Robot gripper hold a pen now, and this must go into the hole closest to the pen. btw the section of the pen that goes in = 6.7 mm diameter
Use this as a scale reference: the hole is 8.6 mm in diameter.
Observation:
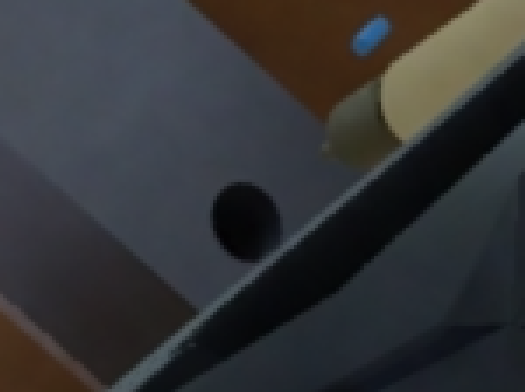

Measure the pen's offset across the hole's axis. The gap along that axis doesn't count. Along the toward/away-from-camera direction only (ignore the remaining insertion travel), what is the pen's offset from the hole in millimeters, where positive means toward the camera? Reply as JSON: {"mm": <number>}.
{"mm": 9.0}
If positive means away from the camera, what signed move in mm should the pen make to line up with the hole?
+9.0 mm
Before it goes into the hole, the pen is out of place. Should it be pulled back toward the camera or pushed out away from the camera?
Pushed out
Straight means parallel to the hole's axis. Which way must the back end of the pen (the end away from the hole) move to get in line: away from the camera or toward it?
Away from the camera
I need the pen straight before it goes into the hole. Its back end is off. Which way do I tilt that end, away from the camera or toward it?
Away from the camera.
